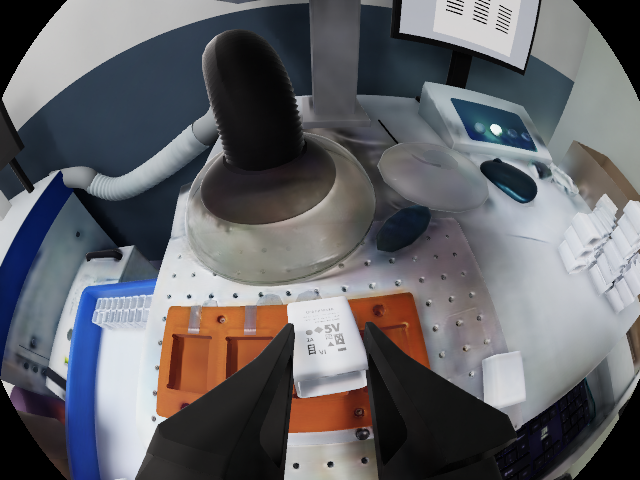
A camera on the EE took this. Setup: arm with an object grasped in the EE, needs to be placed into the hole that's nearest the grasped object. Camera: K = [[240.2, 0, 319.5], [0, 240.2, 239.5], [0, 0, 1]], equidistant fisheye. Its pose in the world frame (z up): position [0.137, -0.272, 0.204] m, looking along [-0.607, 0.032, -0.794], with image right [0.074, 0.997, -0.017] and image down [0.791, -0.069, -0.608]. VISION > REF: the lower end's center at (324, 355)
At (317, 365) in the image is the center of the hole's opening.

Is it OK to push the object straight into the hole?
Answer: Not yet. Swing the object's top 19 degrees down in the image, pivoting on its lower end. Twist it 6 degrees clockwise, as seen from its top. Move the object 4.9 mm left. Then slide it straight in.
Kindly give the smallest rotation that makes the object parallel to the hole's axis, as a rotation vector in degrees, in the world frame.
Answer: [1, 19, 0]
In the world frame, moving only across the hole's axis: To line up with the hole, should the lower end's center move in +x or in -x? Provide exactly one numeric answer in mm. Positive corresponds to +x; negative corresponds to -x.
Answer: -0.4
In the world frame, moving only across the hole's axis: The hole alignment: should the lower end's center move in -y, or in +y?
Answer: -y
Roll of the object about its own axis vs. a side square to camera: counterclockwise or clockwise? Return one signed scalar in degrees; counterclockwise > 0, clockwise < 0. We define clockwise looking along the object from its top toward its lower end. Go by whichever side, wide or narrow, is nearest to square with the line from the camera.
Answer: +10
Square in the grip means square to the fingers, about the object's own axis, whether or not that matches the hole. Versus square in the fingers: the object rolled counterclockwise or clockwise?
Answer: Counterclockwise
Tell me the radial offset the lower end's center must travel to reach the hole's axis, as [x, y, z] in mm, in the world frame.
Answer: [-0.4, -4.8, 0.0]
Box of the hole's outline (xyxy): [289, 331, 348, 399]
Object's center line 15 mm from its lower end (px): (324, 341)
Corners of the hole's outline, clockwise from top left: (289, 335), (341, 331), (348, 395), (292, 399)
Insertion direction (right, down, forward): [0.02, 0.61, 0.79]
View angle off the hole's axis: 8 degrees
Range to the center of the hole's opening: 17.6 cm
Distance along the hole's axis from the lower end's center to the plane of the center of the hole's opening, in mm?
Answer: Unclear from nearly end-on: roughly 38 to 57 mm. A look from the side would settle it.
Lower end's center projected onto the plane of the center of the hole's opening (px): (324, 365)
